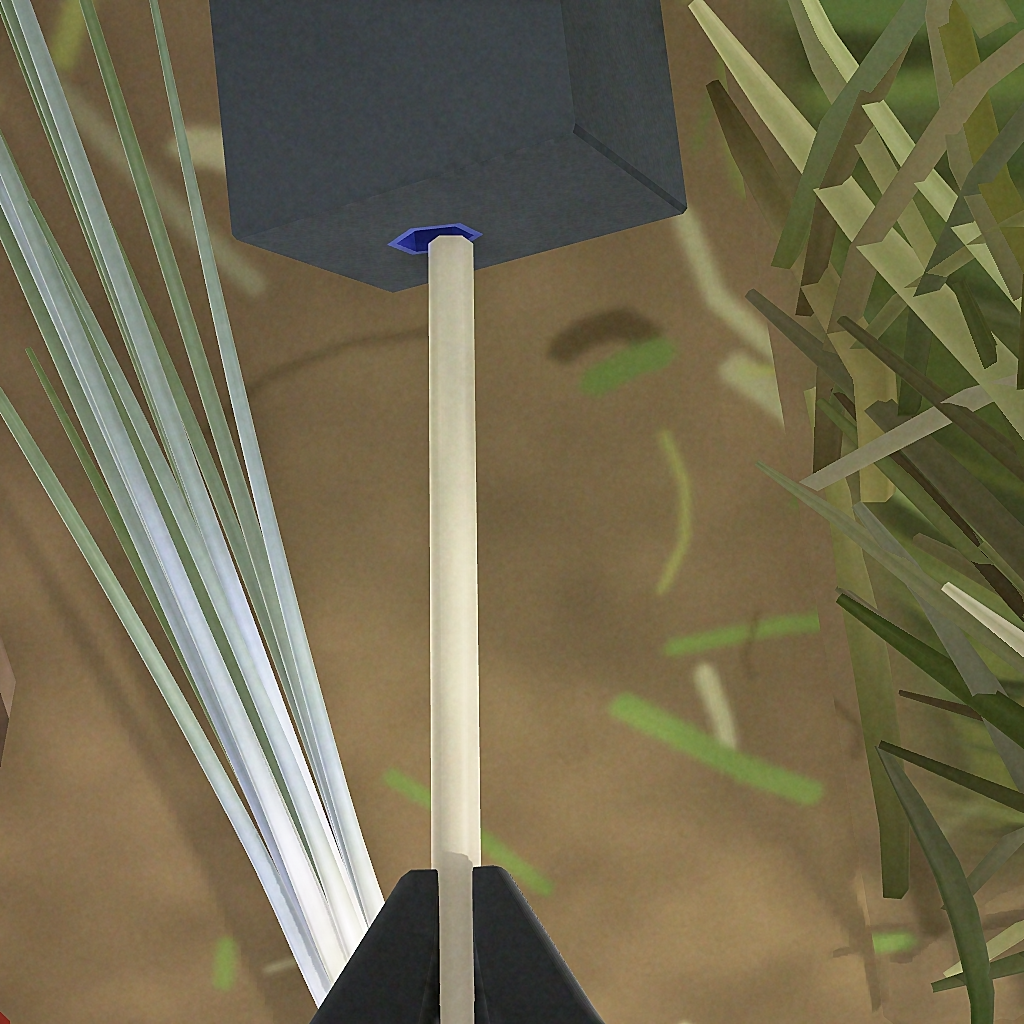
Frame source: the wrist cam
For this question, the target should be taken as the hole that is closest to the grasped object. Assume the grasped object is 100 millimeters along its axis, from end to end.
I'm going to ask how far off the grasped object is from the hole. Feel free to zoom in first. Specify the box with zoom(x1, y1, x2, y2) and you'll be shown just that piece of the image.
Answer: zoom(300, 110, 660, 470)
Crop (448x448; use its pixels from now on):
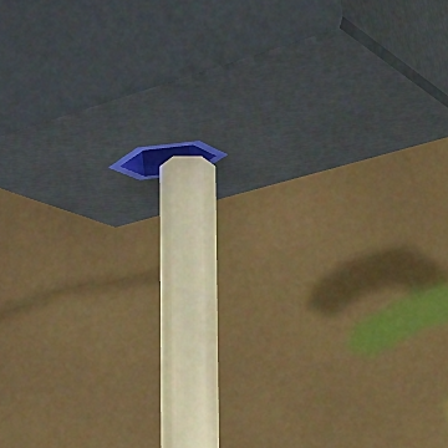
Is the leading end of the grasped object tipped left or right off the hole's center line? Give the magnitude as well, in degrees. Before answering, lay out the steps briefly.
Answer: Leading end at (187,166)
20 mm back along its center line: (189,390)
If it were straight, that would be at (213,394)
The difference has a component of 23.5 px left
At about 11.85 px/mm, that's 23.5 / 11.85 = 2.0 mm
Its rear end leans asin(2.0 / 20) = 6° that way, so its leading end points right
Final answer: 6° right
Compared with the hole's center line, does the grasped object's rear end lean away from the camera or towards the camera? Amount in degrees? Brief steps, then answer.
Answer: If it were straight, the grasped object would be seen about 72° from end-on
It's seen about 66° from end-on
Its rear end leans 72 - 66 = 6° towards the camera, so its leading end points away from the camera
Final answer: 6° towards
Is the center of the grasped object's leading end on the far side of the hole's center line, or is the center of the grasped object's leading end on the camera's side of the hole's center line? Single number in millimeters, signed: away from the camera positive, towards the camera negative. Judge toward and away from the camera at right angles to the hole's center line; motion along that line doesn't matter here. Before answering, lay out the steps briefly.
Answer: Leading end at (187,166), hole at (168,161)
Gap along the axis ≈ 0.6 mm
Pushed straight in, it lands at (186,159)
Its miss has a component of 0.7 px away from the camera
Scale that way ≈ 3.72 px/mm
Offset = 0.7 / 3.72 = 0.2 mm
Final answer: 0.2
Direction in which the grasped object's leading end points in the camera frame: [-0.02, -0.98, 0.19]
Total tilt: 8°
